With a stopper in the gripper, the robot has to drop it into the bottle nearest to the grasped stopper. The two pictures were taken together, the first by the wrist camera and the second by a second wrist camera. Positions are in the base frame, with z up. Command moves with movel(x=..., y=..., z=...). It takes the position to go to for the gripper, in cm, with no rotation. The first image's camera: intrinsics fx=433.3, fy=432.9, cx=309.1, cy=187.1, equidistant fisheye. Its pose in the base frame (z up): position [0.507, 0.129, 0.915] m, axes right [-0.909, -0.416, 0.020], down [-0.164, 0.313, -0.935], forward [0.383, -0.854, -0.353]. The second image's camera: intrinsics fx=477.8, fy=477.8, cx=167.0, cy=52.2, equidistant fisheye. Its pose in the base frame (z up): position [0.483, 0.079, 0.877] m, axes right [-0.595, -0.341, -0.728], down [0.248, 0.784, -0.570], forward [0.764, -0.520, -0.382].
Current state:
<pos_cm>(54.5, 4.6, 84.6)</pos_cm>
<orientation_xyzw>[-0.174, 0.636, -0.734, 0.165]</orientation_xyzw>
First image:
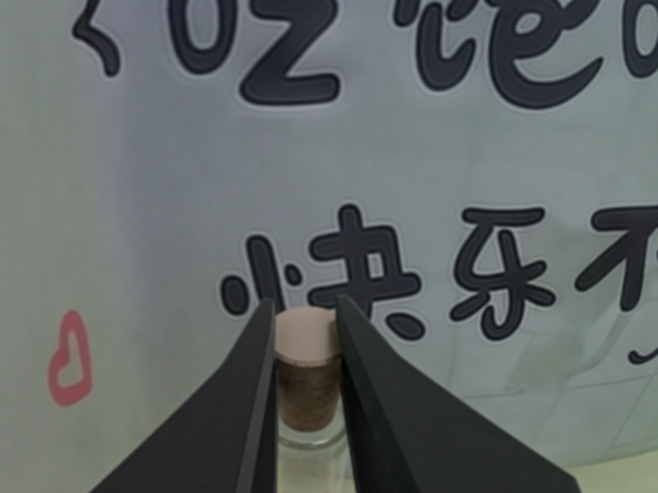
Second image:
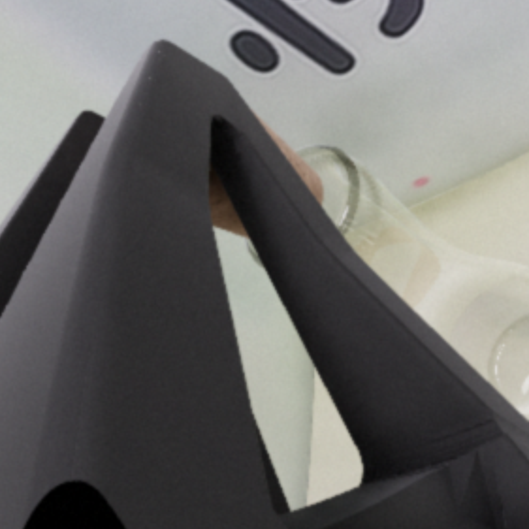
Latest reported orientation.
[-0.174, 0.636, -0.734, 0.165]
